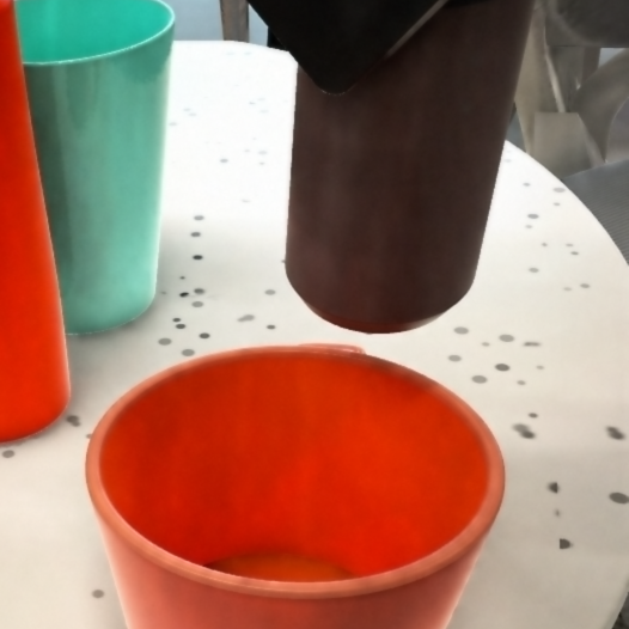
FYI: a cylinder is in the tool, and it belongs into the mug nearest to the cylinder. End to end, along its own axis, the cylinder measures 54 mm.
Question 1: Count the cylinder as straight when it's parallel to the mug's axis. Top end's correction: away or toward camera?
away
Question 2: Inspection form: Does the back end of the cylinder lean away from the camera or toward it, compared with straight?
The back end leans 9.0° toward the camera.
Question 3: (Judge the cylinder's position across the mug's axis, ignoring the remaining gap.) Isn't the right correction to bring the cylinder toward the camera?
Yes
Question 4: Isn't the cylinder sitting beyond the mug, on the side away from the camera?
Yes
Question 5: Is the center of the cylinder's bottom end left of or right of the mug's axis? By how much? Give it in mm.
Right, 10.3 mm
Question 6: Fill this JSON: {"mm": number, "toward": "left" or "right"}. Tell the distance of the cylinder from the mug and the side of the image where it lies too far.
{"mm": 10.3, "toward": "right"}
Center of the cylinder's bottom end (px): (375, 284)
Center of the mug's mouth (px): (286, 453)
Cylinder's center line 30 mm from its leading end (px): (400, 106)
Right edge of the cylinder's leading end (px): (461, 289)
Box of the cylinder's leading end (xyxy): [292, 236, 460, 338]
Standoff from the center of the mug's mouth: 11.9 mm
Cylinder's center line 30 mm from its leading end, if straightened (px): (399, 90)
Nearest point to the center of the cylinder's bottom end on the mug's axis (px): (291, 384)
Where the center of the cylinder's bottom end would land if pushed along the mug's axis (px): (367, 350)
